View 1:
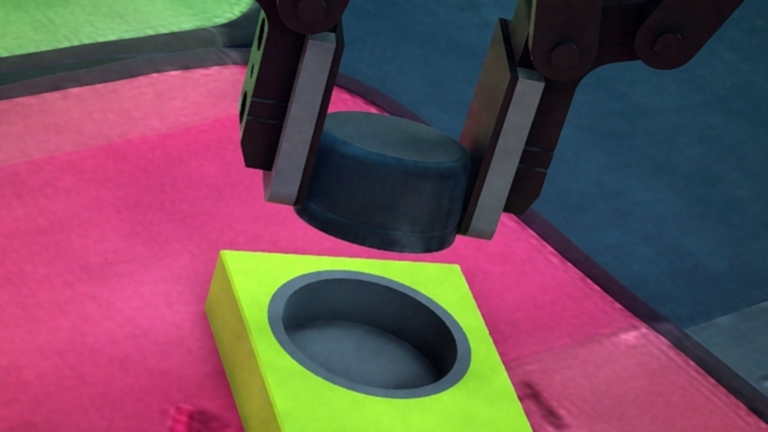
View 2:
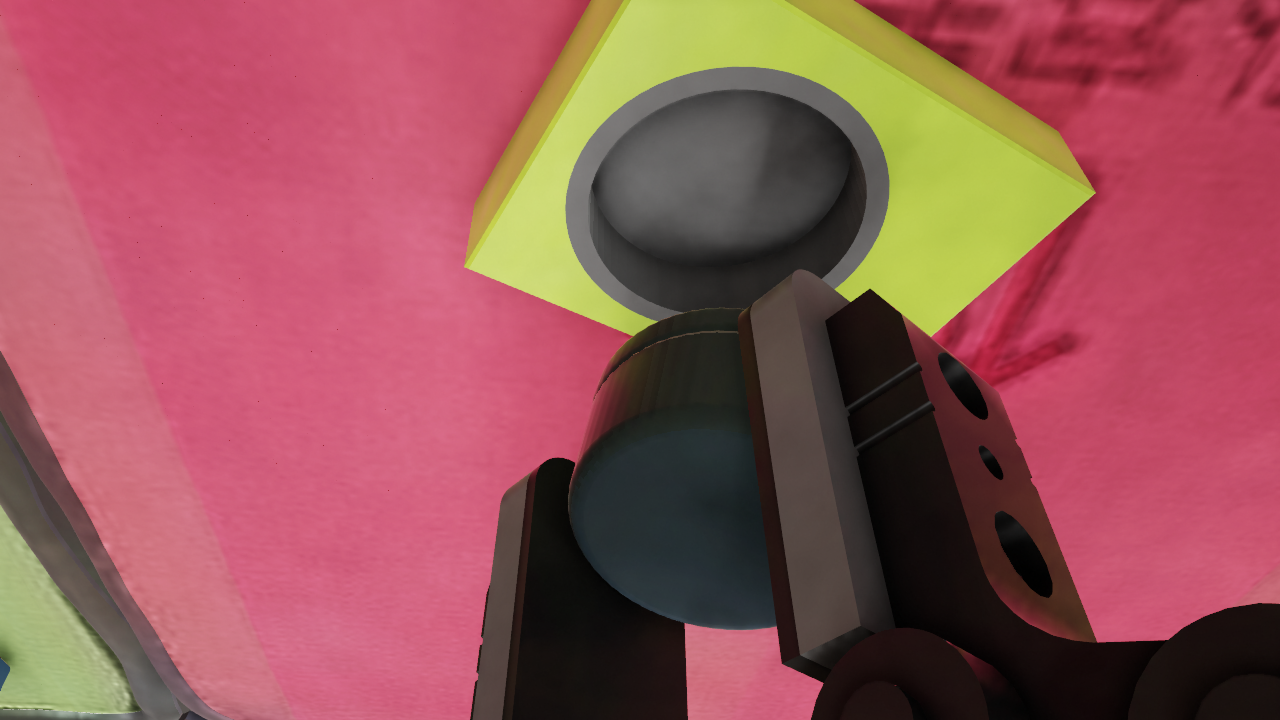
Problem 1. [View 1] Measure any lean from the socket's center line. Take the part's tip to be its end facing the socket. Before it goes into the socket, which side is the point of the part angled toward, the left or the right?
It's angled toward the right.

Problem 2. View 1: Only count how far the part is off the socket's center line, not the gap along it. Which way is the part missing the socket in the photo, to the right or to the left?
It's missing it to the left.

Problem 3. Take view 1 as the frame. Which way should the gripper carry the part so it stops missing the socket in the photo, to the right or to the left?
It should carry it to the right.

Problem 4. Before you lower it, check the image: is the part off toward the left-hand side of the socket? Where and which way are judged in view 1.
Yes

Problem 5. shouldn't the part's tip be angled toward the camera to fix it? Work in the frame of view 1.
no

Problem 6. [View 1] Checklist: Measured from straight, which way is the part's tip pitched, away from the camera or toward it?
The tip is pitched 14° toward the camera.

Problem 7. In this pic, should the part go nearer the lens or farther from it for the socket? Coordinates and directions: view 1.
Farther

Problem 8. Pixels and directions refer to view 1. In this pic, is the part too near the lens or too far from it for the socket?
Too near

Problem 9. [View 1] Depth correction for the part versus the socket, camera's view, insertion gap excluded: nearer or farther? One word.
farther
